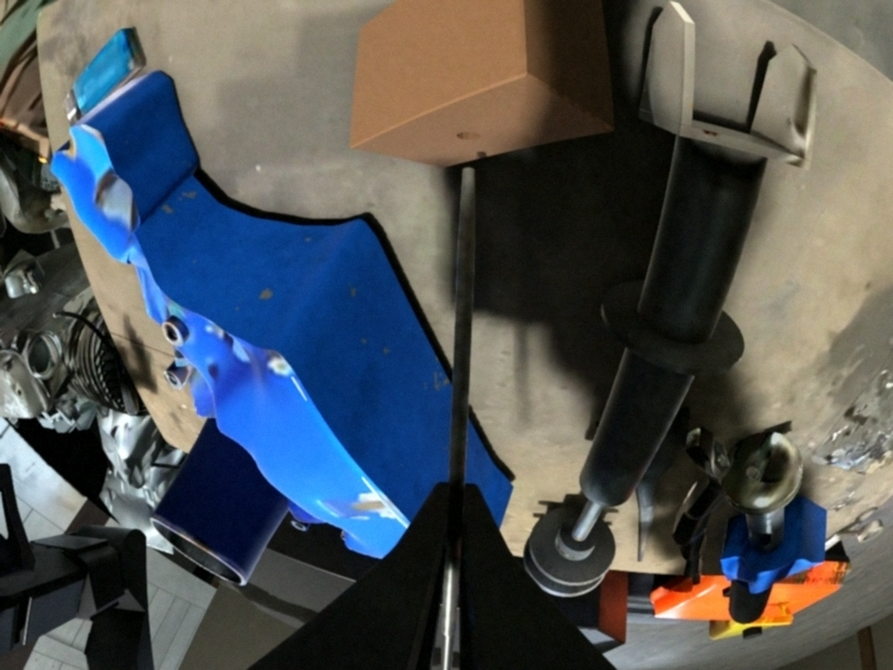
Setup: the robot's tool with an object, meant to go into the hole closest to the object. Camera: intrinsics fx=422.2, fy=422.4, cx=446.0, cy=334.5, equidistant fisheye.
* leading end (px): x=468, y=169
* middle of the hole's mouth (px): x=468, y=135
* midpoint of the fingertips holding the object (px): x=456, y=499
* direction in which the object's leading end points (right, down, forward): [0.04, -1.00, -0.03]
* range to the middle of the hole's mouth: 11.0 cm
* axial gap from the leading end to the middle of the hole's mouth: 8.4 mm
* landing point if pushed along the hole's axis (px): x=469, y=139
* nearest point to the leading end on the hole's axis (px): x=468, y=167
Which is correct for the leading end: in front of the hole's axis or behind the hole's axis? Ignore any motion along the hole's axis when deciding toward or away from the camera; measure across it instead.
behind
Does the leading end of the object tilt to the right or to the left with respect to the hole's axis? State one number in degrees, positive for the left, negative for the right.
-1
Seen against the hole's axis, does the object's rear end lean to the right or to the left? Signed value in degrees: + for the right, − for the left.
-1
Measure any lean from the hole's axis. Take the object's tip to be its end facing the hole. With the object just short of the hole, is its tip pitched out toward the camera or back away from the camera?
Back away from the camera
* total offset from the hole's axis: 2.5 mm
